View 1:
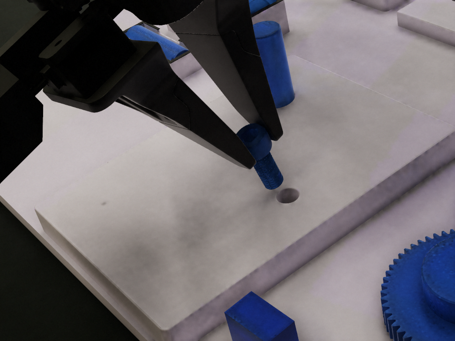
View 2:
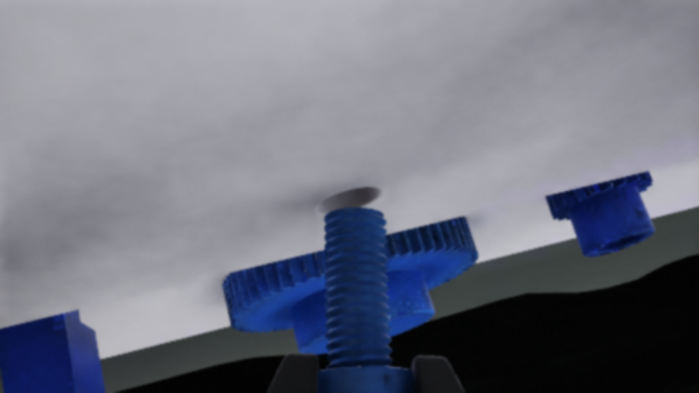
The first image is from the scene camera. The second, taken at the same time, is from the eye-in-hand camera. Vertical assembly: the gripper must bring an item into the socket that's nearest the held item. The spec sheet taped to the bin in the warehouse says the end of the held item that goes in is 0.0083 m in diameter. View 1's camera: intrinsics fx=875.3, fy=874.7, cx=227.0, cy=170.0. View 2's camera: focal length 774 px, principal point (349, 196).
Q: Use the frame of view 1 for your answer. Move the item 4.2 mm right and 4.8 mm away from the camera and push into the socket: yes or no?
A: No. That move goes the wrong way. Swing the item's tail end 11° right and 8° away from the camera, pivoting on its leading end. Shift the item 4.2 mm right and 4.8 mm towards the camera. Then slide it straight in.
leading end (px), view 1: (274, 182)
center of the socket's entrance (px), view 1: (287, 195)
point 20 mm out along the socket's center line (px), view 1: (279, 155)
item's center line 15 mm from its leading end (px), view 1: (261, 157)
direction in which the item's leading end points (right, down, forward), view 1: [0.37, 0.64, 0.67]
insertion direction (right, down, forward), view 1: [0.20, 0.78, 0.59]
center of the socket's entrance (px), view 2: (348, 202)
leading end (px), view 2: (355, 217)
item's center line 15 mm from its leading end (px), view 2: (359, 331)
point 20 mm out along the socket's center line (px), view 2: (388, 339)
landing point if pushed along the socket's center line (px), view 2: (346, 187)
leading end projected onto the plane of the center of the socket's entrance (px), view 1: (275, 190)
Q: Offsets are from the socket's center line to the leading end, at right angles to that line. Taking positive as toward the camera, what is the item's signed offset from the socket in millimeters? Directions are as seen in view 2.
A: +6.4 mm
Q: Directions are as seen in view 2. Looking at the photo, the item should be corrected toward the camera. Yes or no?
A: No
